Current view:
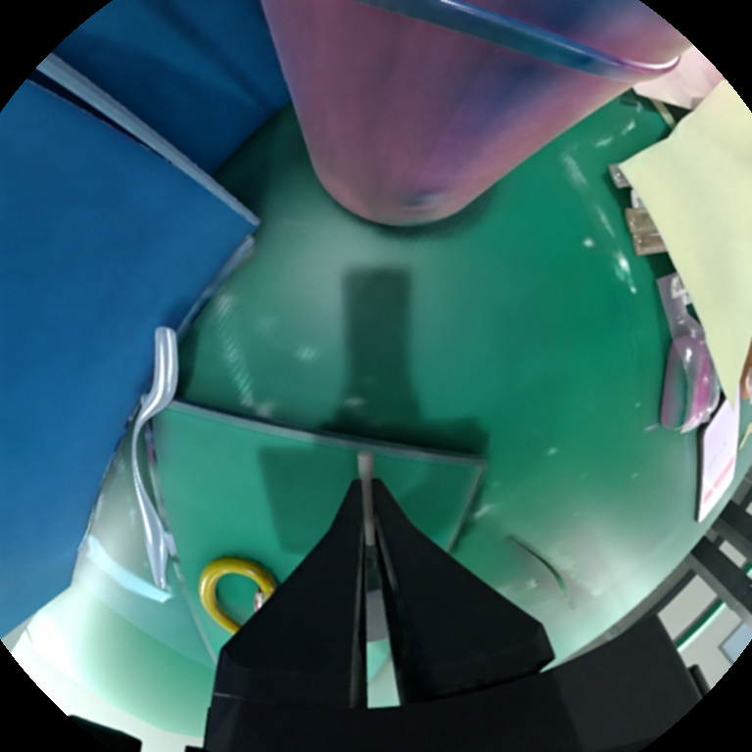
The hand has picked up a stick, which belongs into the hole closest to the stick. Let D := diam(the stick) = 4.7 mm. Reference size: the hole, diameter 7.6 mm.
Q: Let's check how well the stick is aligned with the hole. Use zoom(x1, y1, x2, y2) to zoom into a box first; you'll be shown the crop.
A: zoom(280, 490, 430, 640)
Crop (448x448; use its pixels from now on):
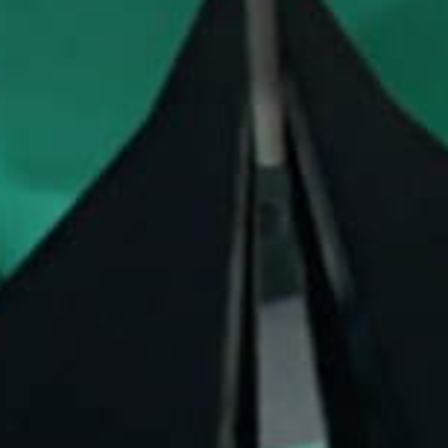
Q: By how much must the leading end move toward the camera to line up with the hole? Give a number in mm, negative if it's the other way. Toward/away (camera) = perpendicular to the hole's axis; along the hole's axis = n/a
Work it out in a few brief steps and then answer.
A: Leading end at (269, 154), hole at (254, 220)
Gap along the axis ≈ 10.2 mm
Pushed straight in, it lands at (270, 206)
Its miss has a component of 13.6 px away from the camera
Scale that way ≈ 5.41 px/mm
Offset = 13.6 / 5.41 = 2.5 mm
So: 2.5
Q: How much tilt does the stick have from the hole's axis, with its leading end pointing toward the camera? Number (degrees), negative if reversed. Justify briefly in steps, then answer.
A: If it were straight, the stick would be seen about 45° from end-on
It's seen about 49° from end-on
Its back end leans 49 - 45 = 4° away from the camera, so its leading end points toward the camera
So: 4
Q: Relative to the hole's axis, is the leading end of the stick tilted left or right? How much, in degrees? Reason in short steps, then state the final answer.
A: Leading end at (269, 154)
20 mm back along its center line: (261, 27)
If it were straight, that would be at (265, 34)
The difference has a component of 3.8 px left
At about 8.73 px/mm, that's 3.8 / 8.73 = 0.4 mm
Its back end leans asin(0.4 / 20) = 1° that way, so its leading end points right
So: right, 1°
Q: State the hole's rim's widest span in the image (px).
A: 59 px
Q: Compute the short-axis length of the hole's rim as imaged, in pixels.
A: 41 px
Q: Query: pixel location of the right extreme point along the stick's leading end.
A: (288, 153)
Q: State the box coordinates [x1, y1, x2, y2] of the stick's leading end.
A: [250, 143, 288, 166]
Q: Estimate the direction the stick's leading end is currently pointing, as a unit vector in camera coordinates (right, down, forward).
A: [0.03, 0.98, 0.19]
